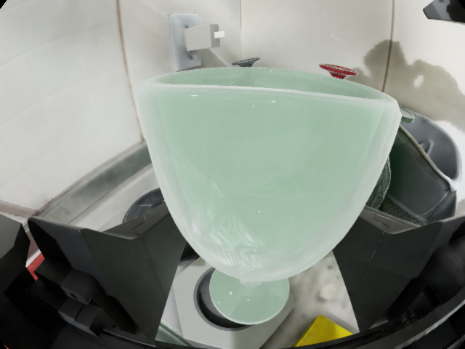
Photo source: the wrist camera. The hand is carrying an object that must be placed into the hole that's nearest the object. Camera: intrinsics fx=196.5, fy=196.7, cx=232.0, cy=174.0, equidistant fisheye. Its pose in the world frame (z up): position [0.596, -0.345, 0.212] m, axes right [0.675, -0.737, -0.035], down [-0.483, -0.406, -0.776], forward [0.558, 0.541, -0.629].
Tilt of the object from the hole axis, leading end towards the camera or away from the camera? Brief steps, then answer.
If it were straight, the object would be seen about 18° from end-on
It's seen about 23° from end-on
Its top leans 23 - 18 = 5° away from the camera, so its leading end points towards the camera
Final answer: Towards
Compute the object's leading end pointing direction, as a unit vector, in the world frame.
[-0.08, -0.04, -1.00]
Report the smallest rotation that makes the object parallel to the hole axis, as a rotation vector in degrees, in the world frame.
[2, -5, 0]
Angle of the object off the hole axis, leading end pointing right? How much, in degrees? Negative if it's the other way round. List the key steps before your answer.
Leading end at (249, 287)
50 mm back along its center line: (254, 257)
If it were straight, that would be at (252, 263)
The difference has a component of 2.1 px right
At about 1.61 px/mm, that's 2.1 / 1.61 = 1.3 mm
Its top leans asin(1.3 / 50) = 1° that way, so its leading end points left
Final answer: -1
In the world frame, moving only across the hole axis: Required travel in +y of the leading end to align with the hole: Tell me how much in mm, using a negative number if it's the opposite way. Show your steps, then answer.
Move right ≈ -15.9 mm, along [0.67, -0.74, 0.00]
Move away from the camera ≈ 2.9 mm, along [0.74, 0.67, 0.00]
y: -15.9 × -0.74 + 2.9 × 0.67 = 13.7 mm
Final answer: 13.7
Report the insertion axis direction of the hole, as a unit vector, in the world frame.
[0.00, 0.00, -1.00]
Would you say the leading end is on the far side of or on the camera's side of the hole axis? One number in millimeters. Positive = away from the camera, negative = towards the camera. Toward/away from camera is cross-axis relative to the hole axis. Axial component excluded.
-2.9
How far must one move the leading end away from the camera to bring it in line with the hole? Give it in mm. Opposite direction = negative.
2.9
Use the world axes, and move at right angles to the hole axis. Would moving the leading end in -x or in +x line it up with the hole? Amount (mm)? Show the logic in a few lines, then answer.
Move right ≈ -15.9 mm, along [0.67, -0.74, 0.00]
Move away from the camera ≈ 2.9 mm, along [0.74, 0.67, 0.00]
x: -15.9 × 0.67 + 2.9 × 0.74 = -8.5 mm
Final answer: 8.5 mm -x
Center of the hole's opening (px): (231, 294)
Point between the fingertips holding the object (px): (254, 203)
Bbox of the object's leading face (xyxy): [209, 256, 288, 324]
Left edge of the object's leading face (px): (209, 287)
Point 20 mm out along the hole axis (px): (230, 288)
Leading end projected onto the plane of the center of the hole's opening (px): (248, 297)
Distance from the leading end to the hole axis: 16.2 mm
